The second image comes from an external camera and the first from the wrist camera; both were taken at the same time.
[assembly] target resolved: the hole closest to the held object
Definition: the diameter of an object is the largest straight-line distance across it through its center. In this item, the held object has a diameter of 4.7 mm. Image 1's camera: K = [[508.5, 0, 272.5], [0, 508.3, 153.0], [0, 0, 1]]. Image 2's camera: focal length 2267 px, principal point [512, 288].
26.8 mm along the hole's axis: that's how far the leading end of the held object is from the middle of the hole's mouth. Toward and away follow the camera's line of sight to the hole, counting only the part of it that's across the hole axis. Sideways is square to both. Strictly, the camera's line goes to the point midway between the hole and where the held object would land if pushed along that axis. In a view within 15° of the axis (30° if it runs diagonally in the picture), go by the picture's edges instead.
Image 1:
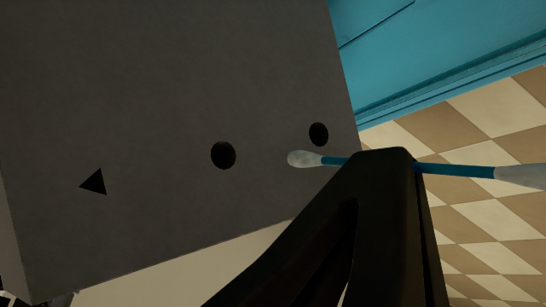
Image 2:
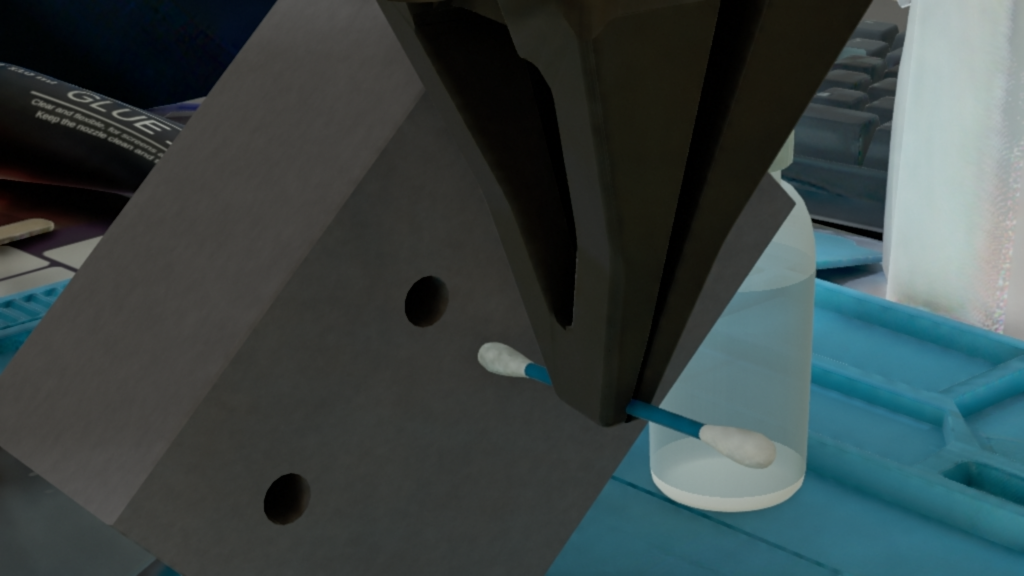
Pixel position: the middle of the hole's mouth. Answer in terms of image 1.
[223, 155]
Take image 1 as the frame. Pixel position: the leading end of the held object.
[289, 158]
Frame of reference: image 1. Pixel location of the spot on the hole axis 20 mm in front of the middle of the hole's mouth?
[257, 145]
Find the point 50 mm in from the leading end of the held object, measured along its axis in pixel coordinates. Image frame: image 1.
[443, 169]
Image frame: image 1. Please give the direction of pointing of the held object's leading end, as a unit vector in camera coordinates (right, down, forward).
[-0.58, -0.04, 0.81]
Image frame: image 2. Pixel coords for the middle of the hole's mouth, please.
[426, 301]
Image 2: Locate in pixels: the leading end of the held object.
[484, 353]
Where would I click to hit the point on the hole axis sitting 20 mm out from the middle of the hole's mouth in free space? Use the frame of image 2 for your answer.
[497, 334]
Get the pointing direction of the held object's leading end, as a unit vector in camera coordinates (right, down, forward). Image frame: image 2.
[-0.50, -0.15, 0.85]
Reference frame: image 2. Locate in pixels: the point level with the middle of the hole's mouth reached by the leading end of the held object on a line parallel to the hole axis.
[390, 308]
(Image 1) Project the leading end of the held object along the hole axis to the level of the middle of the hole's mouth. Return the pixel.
[240, 169]
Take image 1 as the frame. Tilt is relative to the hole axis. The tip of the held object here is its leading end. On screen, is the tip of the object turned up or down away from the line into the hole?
up
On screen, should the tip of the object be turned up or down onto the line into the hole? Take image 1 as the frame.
down
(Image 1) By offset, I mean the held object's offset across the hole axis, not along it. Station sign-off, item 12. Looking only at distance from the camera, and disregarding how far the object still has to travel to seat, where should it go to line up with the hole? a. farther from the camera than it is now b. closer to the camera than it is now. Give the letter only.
b
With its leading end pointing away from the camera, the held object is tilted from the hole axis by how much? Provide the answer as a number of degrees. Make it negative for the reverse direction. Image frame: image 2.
10
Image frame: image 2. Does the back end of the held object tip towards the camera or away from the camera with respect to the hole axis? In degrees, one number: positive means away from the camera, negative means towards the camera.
-10
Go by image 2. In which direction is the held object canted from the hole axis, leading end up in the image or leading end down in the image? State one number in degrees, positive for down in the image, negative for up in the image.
3
